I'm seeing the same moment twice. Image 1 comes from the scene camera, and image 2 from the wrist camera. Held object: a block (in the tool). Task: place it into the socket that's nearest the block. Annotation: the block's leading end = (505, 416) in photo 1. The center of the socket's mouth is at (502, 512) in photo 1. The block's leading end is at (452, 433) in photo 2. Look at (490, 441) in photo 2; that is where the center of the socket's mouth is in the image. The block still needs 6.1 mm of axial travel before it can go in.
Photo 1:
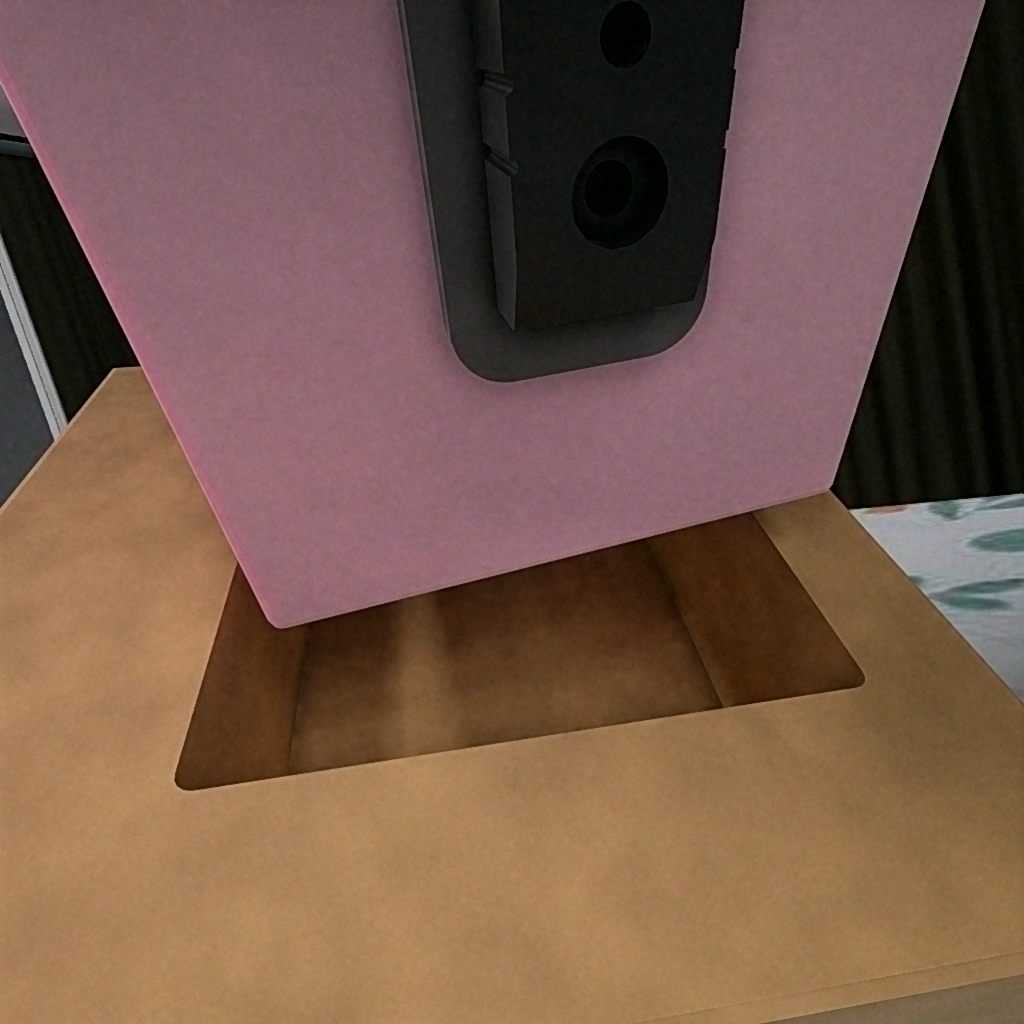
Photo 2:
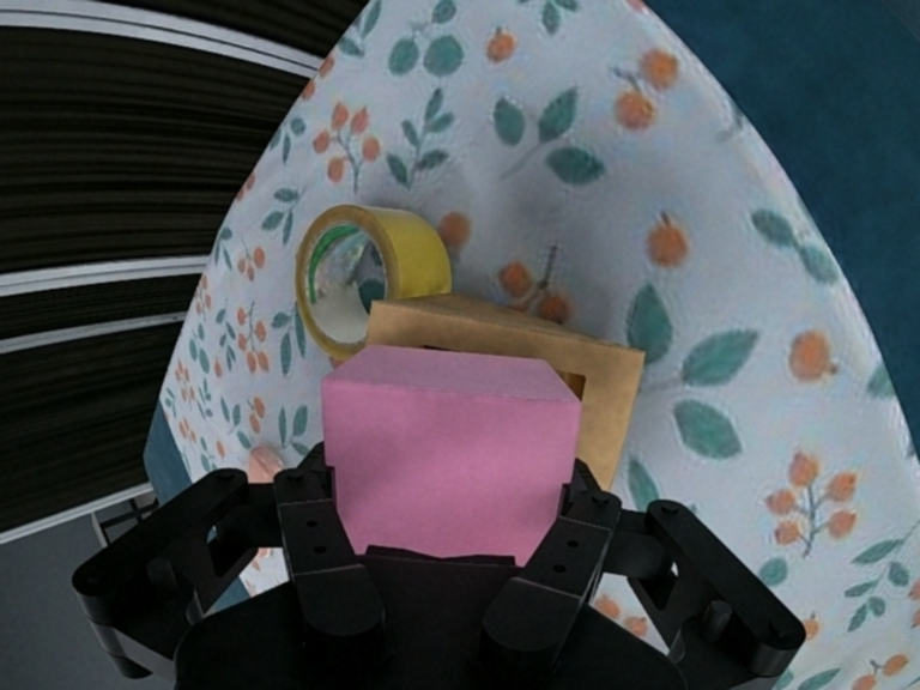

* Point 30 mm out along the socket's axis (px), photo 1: (499, 308)
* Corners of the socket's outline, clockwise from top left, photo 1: (282, 406), (659, 380), (885, 697), (169, 791)
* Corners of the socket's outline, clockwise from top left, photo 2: (419, 344), (590, 375), (551, 524), (394, 500)
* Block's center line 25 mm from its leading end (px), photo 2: (450, 459)
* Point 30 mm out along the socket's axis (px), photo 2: (495, 467)
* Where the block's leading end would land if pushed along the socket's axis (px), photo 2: (452, 429)
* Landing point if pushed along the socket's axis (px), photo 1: (505, 448)
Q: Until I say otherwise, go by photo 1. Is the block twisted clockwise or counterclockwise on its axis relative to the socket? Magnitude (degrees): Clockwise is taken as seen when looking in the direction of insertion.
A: 6° counterclockwise
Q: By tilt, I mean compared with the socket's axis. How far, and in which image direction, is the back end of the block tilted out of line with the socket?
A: 5° to the left
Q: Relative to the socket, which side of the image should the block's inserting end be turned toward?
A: Left
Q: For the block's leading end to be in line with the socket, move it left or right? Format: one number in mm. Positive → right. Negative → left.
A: -1
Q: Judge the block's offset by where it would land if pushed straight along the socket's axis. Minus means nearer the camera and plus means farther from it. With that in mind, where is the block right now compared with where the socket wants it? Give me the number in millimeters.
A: +17 mm
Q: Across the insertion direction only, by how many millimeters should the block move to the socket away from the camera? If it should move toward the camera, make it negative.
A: -17 mm
